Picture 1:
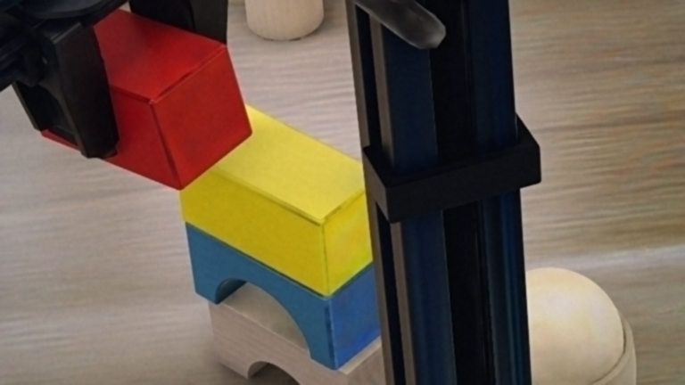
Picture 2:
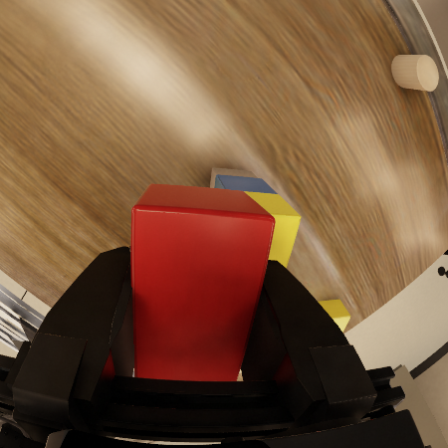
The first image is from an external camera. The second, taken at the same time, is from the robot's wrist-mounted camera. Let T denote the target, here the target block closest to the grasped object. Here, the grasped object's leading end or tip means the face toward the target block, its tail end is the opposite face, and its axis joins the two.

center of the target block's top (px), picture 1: (278, 159)
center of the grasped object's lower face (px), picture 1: (146, 135)
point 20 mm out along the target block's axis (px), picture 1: (272, 105)
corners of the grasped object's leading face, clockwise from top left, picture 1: (40, 137), (115, 82), (256, 133), (180, 193)
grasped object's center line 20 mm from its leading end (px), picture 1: (127, 78)
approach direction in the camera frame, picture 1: [0.07, 0.77, 0.63]
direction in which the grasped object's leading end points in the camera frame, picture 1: [0.22, 0.79, 0.57]
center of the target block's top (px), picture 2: (257, 273)
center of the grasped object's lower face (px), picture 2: (189, 274)
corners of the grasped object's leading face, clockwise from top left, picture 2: (148, 182), (246, 190), (220, 343), (145, 339)
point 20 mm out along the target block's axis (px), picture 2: (270, 301)
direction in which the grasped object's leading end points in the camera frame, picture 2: [-0.01, -0.40, 0.92]
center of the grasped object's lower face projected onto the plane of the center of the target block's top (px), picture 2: (185, 241)
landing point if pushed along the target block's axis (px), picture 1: (156, 199)

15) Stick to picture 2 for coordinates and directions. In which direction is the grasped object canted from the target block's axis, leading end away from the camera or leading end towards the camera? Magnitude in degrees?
9 degrees away

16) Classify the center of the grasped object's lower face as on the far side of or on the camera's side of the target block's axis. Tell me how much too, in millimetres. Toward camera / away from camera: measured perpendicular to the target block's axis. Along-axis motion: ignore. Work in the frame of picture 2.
28 mm to the camera's side

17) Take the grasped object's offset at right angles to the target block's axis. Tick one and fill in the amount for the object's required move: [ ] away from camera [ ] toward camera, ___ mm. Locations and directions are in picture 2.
Away from camera, 28 mm

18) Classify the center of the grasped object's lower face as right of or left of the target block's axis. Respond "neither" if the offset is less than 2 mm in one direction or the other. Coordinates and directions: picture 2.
left

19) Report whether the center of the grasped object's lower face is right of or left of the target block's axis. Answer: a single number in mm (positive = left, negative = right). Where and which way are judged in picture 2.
26

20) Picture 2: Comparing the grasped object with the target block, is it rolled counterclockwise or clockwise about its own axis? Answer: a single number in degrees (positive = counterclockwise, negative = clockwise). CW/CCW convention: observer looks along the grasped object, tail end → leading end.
-1

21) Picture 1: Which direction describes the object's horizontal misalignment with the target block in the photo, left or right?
Left
